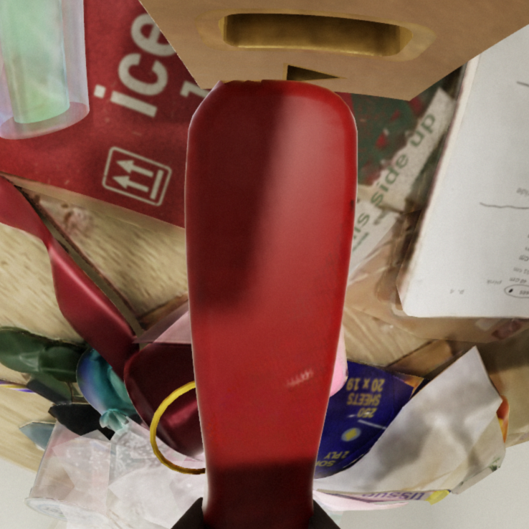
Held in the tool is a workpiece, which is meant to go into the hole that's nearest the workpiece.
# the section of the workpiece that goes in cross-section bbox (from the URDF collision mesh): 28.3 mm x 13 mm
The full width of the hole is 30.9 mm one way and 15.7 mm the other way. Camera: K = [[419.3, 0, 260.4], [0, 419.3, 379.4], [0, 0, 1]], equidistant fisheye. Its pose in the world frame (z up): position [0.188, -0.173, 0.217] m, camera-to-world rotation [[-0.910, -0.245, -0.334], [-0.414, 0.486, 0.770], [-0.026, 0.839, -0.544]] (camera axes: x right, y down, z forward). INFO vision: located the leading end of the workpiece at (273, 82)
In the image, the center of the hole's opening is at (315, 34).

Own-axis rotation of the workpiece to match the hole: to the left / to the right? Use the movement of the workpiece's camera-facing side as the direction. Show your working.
Across its leading end, its midline runs from (214, 80) to (329, 88)
Matched to the hole, that would run from (214, 82) to (331, 86)
So it's rolled about 11° to the right
Answer: Left

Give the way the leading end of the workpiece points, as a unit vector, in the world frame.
[0.35, -0.81, -0.47]

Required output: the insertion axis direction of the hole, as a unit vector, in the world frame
[0.34, -0.77, -0.55]

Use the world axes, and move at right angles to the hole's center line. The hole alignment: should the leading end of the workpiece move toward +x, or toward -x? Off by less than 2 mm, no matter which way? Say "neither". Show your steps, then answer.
Move to the right ≈ 6.7 mm, along [-0.90, -0.43, 0.04]
Move away from the viewer ≈ 0.2 mm, along [-0.27, 0.48, -0.84]
x: 6.7 × -0.9 + 0.2 × -0.27 = -6.1 mm
Answer: -x

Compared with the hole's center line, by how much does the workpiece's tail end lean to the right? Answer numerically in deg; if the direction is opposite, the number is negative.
-1

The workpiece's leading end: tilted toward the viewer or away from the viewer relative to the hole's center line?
Toward

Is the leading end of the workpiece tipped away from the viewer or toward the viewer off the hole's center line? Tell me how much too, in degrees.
Toward, 5°

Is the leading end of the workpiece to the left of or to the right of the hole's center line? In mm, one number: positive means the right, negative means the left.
-6.7

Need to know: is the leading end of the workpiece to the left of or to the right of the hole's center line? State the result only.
Left

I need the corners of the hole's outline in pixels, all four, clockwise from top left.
(214, 14), (420, 29), (393, 58), (225, 48)

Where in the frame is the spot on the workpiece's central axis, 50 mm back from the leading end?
(263, 357)

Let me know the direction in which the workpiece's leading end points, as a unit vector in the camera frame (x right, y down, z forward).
[0.03, -0.88, -0.48]

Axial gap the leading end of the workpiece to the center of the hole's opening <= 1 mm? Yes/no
No

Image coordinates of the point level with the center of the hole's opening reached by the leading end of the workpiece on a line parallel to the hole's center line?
(274, 32)

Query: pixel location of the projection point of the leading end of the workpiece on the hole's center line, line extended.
(314, 84)

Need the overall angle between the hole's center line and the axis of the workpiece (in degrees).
5°
